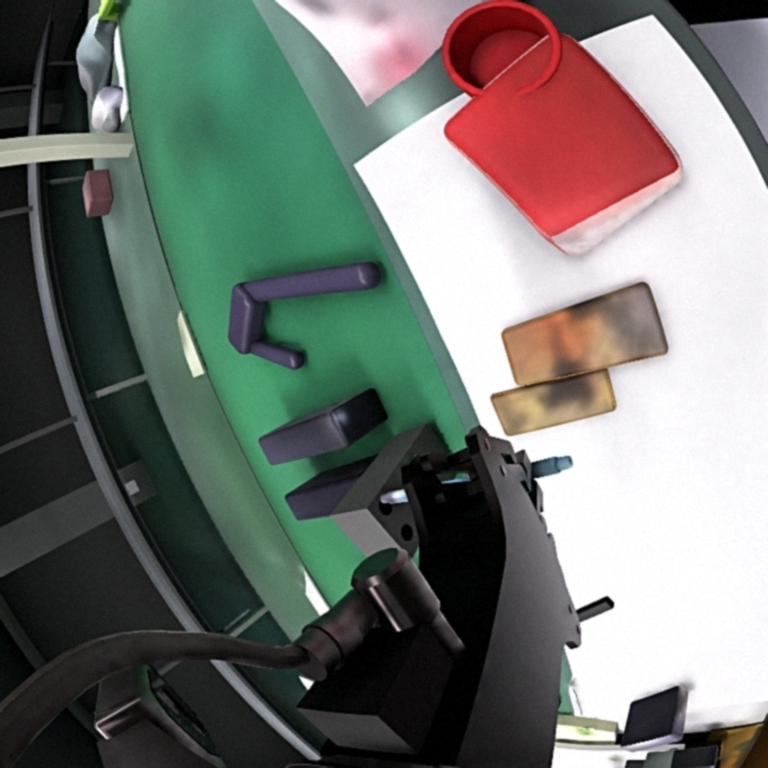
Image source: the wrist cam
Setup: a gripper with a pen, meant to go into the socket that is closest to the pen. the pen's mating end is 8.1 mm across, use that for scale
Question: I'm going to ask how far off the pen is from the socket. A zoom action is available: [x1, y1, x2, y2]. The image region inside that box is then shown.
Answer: [340, 450, 440, 550]
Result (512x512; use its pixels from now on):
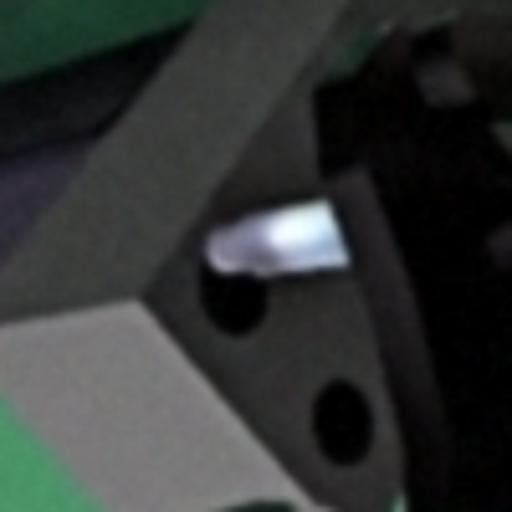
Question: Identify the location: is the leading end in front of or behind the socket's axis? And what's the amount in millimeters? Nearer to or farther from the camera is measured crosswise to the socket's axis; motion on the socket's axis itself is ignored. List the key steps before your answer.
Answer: Leading end at (224, 248), socket at (233, 291)
Gap along the axis ≈ 4.4 mm
Pushed straight in, it lands at (201, 254)
Its miss has a component of 23.0 px toward the viewer
Scale that way ≈ 5.46 px/mm
Offset = 23.0 / 5.46 = 4.2 mm
Answer: 4.2 mm in front
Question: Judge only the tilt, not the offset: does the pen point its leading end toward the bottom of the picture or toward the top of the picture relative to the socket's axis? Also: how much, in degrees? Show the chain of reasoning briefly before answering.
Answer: Leading end at (224, 248)
20 mm back along its center line: (325, 233)
If it were straight, that would be at (333, 223)
The difference has a component of 8.5 px toward the bottom of the picture
At about 7.99 px/mm, that's 8.5 / 7.99 = 1.1 mm
Its rear end leans asin(1.1 / 20) = 3° that way, so its leading end points toward the top of the picture
Answer: 3° up
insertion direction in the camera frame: [-0.67, 0.37, 0.64]
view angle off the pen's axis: 39°
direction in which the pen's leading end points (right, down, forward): [-0.62, 0.32, 0.71]
